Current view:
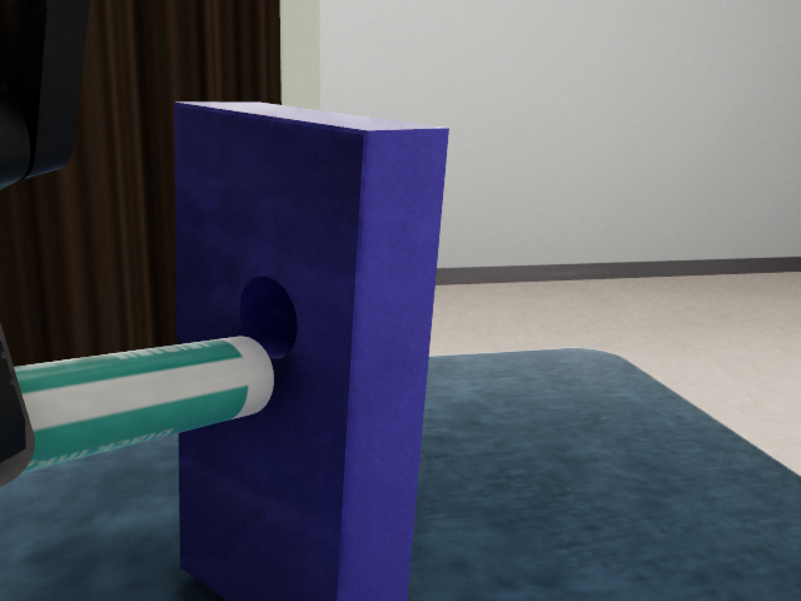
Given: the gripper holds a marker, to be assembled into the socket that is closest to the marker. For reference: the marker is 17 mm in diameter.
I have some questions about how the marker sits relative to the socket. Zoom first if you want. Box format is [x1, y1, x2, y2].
[0, 120, 420, 540]
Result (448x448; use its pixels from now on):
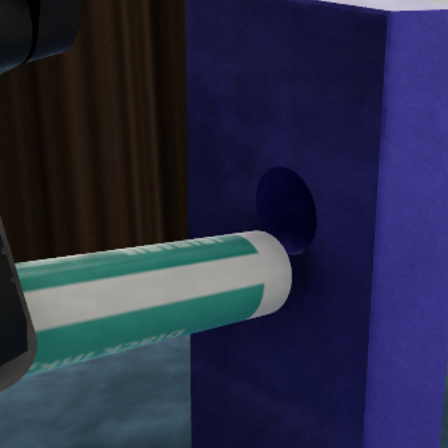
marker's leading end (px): (261, 272)
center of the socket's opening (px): (285, 210)
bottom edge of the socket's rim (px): (298, 254)
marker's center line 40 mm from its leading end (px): (86, 306)
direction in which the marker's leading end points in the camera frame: [0.54, -0.06, 0.84]
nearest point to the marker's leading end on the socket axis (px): (259, 217)

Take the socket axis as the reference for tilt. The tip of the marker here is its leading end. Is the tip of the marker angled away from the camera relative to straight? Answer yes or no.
yes

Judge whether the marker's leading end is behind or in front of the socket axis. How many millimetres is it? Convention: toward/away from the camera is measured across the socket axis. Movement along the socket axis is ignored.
behind, 5 mm

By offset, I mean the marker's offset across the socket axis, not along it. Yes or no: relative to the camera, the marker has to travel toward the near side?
Yes

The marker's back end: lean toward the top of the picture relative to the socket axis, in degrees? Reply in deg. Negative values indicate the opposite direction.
6

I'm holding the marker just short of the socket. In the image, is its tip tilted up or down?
Down
